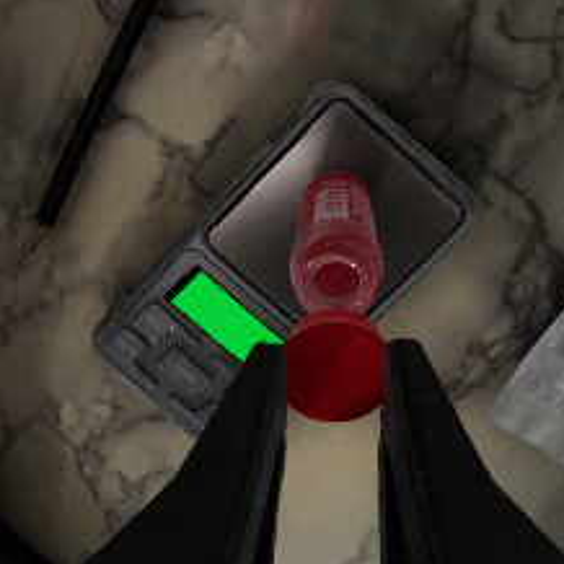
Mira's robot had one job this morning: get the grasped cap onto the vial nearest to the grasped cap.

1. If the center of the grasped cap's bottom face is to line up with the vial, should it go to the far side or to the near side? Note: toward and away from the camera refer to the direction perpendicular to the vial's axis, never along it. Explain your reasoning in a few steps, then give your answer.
Leading end at (335, 350), vial at (336, 285)
Gap along the axis ≈ 17.1 mm
Pushed straight on, it lands at (335, 309)
Its miss has a component of 23.6 px to the far side
Scale that way ≈ 4.75 px/mm
Offset = 23.6 / 4.75 = 5.0 mm
=> Near side
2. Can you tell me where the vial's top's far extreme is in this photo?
(335, 322)
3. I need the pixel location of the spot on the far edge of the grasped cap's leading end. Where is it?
(334, 391)
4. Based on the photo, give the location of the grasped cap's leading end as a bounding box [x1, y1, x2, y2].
[286, 307, 383, 391]
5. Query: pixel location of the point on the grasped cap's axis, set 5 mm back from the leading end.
(335, 364)
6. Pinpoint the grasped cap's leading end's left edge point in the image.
(286, 349)
